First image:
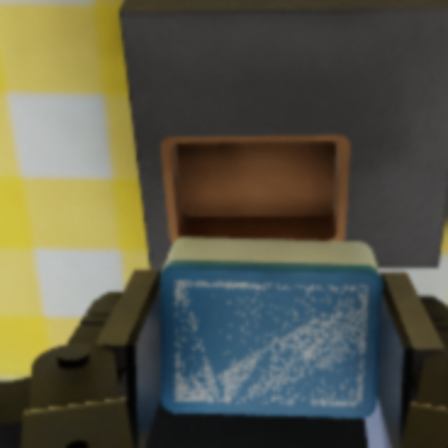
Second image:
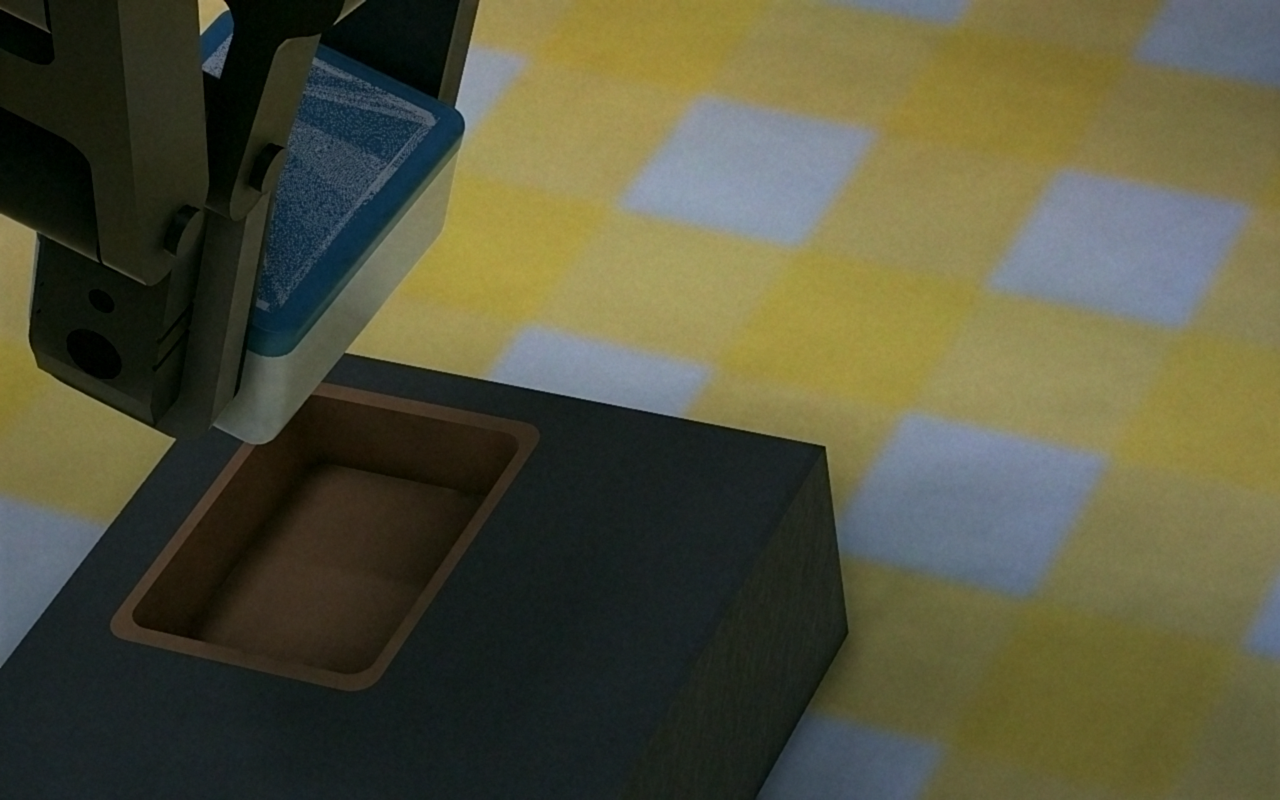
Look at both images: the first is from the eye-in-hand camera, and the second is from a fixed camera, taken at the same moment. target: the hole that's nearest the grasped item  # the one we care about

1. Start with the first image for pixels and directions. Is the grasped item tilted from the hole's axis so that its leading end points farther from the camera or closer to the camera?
farther
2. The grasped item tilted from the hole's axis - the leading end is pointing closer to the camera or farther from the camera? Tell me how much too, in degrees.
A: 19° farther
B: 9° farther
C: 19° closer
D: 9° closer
A
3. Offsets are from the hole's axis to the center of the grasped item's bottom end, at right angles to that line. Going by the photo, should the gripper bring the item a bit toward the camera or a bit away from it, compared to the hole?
A bit toward the camera, 2 mm.
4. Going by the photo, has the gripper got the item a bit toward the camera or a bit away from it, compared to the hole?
A bit away from the camera, 2 mm.
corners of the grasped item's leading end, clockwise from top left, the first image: (174, 234), (369, 239), (362, 369), (174, 363)
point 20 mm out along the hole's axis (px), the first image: (255, 241)
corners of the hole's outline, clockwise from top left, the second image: (296, 390), (527, 436), (363, 678), (123, 623)
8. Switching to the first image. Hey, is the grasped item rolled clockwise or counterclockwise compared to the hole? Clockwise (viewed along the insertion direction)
clockwise
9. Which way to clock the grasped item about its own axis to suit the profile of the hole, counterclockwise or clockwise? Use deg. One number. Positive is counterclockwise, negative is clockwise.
+2
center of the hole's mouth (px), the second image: (328, 528)
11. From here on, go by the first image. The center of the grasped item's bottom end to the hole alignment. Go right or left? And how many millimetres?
left, 4 mm
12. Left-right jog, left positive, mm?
4 mm
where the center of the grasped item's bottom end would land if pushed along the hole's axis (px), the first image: (269, 199)
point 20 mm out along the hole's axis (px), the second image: (298, 398)
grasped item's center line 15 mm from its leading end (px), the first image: (269, 335)
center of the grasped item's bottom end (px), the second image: (238, 284)
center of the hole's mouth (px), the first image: (256, 193)
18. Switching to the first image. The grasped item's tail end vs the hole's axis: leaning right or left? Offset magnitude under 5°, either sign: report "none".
none
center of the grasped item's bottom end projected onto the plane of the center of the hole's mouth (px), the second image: (300, 544)
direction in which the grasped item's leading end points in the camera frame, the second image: [-0.18, 0.67, 0.72]
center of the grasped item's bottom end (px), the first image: (270, 303)
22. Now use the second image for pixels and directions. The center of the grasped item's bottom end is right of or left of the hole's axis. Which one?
left
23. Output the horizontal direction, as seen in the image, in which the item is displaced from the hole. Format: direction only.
left
